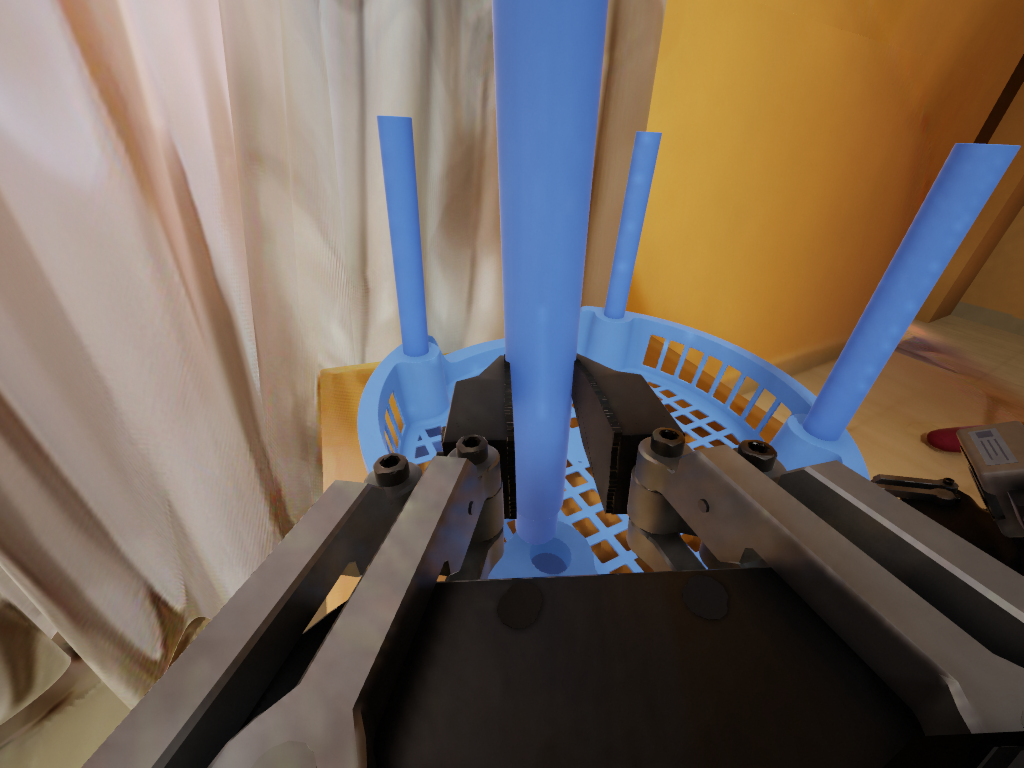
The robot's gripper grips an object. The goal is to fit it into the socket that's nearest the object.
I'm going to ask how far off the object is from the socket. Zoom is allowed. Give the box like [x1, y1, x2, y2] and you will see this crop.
[380, 370, 640, 630]
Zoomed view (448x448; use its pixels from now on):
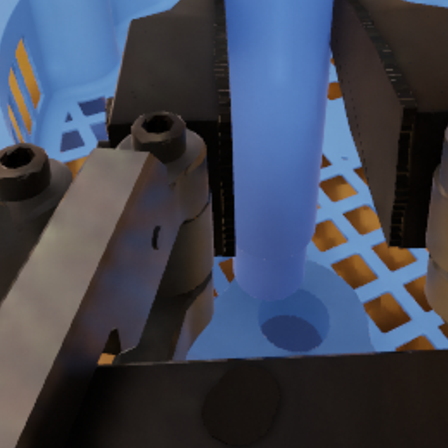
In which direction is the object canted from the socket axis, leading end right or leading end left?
right
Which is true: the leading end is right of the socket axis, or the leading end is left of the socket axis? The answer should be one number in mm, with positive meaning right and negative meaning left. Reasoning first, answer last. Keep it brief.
Leading end at [269, 270], socket at [293, 318]
Gap along the axis ≈ 14.7 mm
Pushed straight in, it lands at [264, 306]
Its miss has a component of 30.2 px left
Scale that way ≈ 3.86 px/mm
Offset = 30.2 / 3.86 = 7.8 mm
So: -7.8
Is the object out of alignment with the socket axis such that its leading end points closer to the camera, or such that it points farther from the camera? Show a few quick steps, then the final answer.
If it were straight, the object would be seen about 39° from end-on
It's seen about 33° from end-on
Its tail end leans 39 - 33 = 6° closer to the camera, so its leading end points farther from the camera
So: farther
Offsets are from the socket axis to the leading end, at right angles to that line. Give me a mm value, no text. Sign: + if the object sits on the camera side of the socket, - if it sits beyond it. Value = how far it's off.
-1.8
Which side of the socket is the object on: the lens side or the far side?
the far side
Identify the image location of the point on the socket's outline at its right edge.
[329, 325]
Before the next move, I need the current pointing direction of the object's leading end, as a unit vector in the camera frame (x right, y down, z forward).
[0.02, 0.79, 0.61]
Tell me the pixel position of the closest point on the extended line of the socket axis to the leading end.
[299, 281]
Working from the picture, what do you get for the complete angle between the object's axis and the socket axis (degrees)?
6°
